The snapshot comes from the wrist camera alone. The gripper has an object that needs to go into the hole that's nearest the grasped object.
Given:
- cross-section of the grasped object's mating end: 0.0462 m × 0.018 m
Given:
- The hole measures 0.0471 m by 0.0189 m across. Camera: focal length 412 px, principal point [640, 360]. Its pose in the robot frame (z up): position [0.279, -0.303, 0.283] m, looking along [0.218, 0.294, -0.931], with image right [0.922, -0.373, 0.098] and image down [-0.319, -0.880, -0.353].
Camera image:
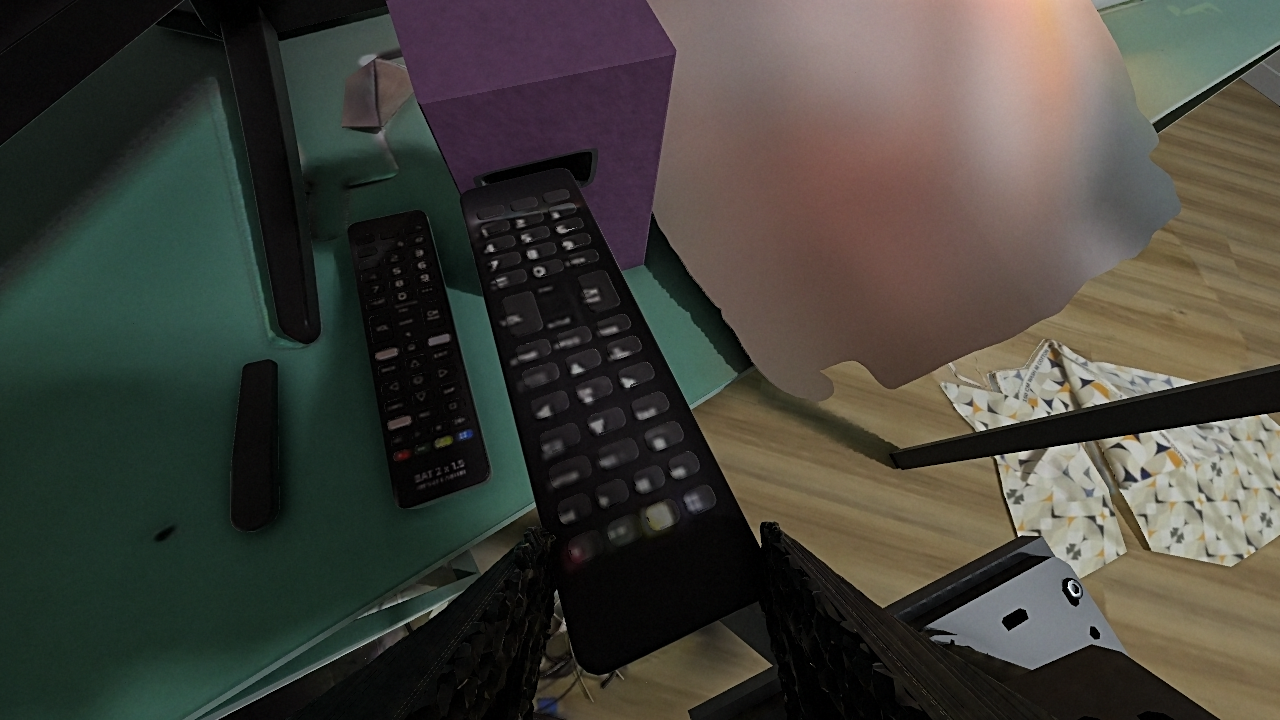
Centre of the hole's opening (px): [540, 180]
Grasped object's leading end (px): [518, 194]
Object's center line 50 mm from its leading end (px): [549, 275]
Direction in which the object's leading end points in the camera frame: [-0.37, -0.79, 0.49]
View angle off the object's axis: 35°
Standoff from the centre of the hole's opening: 3.8 mm
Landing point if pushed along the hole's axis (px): [516, 187]
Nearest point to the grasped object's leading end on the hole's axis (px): [543, 186]
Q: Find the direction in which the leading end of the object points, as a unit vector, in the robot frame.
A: [0.02, 0.98, -0.21]
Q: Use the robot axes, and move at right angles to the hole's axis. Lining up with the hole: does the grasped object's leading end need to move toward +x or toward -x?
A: +x
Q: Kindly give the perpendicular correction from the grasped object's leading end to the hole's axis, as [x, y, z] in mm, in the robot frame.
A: [10.7, 0.0, 0.8]
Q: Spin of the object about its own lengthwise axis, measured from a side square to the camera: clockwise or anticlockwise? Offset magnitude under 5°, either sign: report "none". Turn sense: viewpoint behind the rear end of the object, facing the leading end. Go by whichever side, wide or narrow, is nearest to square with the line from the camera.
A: none
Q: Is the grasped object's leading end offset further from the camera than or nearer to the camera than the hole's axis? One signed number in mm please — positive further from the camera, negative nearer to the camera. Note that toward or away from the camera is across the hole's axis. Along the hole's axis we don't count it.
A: -0.6
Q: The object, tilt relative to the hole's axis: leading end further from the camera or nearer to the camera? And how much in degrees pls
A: Further, 12°
